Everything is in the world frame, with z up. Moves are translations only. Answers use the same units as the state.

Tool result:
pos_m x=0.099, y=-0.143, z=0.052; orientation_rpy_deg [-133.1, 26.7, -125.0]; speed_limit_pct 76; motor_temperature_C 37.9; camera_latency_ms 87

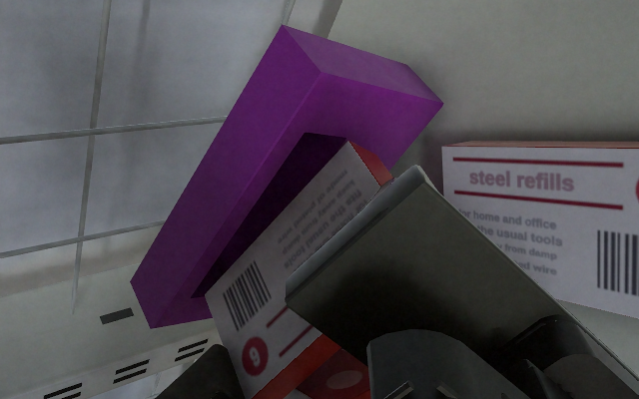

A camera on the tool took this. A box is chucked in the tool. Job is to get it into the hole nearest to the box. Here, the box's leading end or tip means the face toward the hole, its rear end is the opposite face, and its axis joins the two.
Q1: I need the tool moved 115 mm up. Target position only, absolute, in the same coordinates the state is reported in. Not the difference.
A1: x=0.099, y=-0.143, z=0.167
